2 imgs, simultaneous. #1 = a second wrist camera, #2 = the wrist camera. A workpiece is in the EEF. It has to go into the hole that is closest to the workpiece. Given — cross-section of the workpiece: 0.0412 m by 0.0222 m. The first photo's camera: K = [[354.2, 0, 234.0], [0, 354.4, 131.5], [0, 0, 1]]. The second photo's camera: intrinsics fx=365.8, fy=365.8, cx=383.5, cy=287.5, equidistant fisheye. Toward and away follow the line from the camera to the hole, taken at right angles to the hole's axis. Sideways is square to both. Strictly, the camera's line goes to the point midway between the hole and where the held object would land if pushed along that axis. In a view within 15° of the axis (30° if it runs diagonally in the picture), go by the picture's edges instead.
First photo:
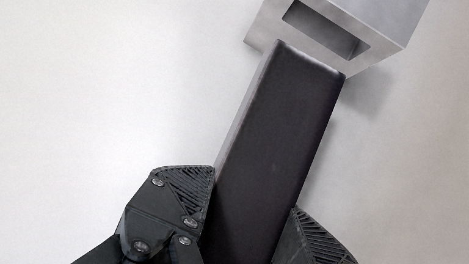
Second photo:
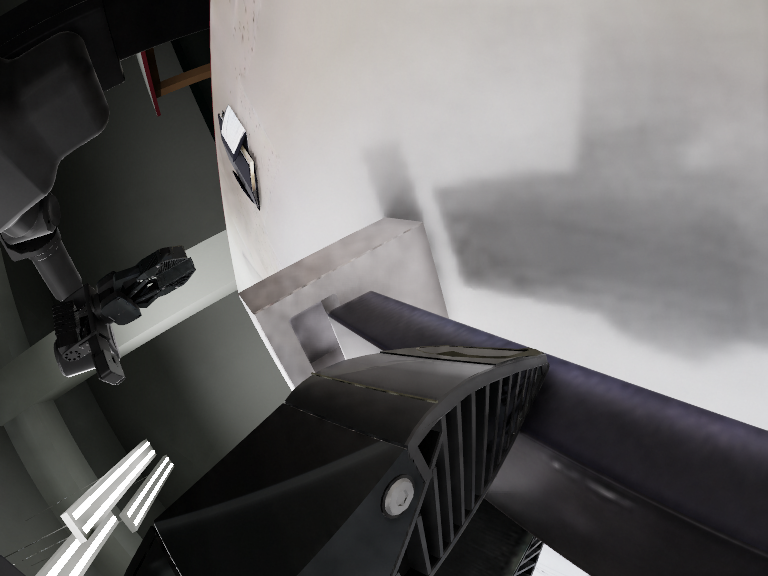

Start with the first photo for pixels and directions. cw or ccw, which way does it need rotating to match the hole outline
ccw

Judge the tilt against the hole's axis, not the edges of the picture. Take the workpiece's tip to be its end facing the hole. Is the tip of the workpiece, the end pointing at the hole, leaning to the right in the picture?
No

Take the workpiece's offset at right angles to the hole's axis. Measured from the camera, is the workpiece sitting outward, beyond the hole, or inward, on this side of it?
Outward

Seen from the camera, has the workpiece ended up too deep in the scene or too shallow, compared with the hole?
Too deep

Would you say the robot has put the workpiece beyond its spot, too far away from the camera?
Yes

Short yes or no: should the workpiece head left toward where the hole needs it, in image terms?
No

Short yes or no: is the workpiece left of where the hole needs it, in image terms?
Yes

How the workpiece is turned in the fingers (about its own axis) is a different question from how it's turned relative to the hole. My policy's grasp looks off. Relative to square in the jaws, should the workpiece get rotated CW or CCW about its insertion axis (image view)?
CCW

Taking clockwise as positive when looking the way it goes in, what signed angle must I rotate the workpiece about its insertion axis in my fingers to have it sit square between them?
-5.0°
